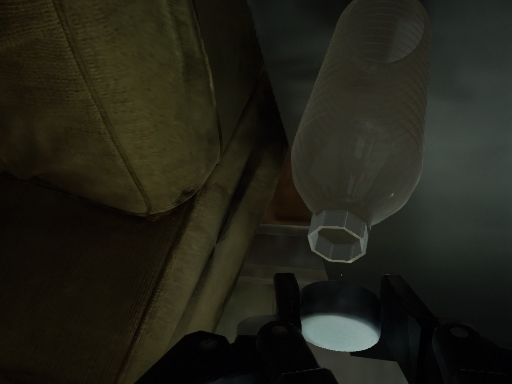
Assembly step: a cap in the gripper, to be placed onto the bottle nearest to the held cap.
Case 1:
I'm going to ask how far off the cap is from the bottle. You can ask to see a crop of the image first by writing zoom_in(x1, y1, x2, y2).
zoom_in(280, 190, 470, 380)
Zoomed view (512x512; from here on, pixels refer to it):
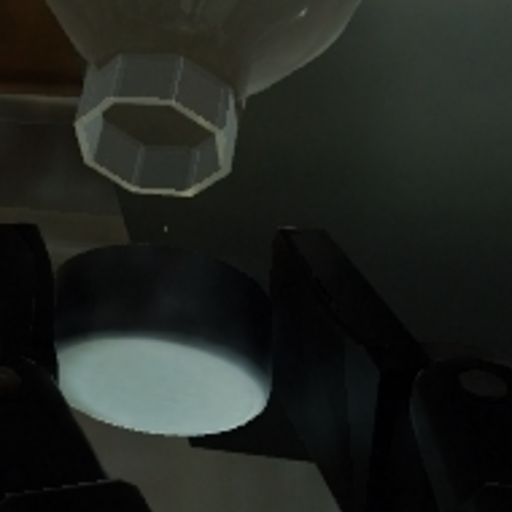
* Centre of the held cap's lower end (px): (159, 300)
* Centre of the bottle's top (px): (151, 148)
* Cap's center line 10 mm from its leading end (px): (152, 368)
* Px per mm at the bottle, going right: 6.6
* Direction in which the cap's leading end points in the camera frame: [0.21, -0.74, 0.64]
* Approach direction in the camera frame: [0.27, -0.69, 0.67]
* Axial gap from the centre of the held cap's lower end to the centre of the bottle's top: 27.6 mm
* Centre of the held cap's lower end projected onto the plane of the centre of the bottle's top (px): (187, 145)
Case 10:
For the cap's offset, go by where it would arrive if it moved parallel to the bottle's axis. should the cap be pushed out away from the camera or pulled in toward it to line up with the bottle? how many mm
pushed out away from the camera, 2.5 mm
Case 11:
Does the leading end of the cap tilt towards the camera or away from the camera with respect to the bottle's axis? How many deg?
3 degrees towards
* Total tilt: 5 degrees
